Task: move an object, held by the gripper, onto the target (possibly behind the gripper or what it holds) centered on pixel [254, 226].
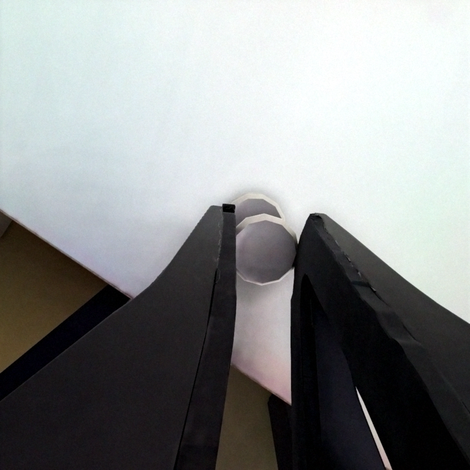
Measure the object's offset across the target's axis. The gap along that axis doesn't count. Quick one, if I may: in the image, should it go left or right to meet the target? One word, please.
left
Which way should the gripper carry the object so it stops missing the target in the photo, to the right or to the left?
It should carry it to the left.
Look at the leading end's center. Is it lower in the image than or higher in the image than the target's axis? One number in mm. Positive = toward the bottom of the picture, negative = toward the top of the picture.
4
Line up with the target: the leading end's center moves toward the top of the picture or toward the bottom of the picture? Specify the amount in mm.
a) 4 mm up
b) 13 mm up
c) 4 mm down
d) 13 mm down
a
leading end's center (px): (262, 247)
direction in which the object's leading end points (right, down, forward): [-0.03, -0.18, 0.98]
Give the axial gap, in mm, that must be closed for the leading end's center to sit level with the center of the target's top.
Unclear when looking along the axis: about 1 to 12 mm. A side view would settle it.
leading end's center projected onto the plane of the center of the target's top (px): (259, 241)
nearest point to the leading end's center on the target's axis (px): (257, 230)
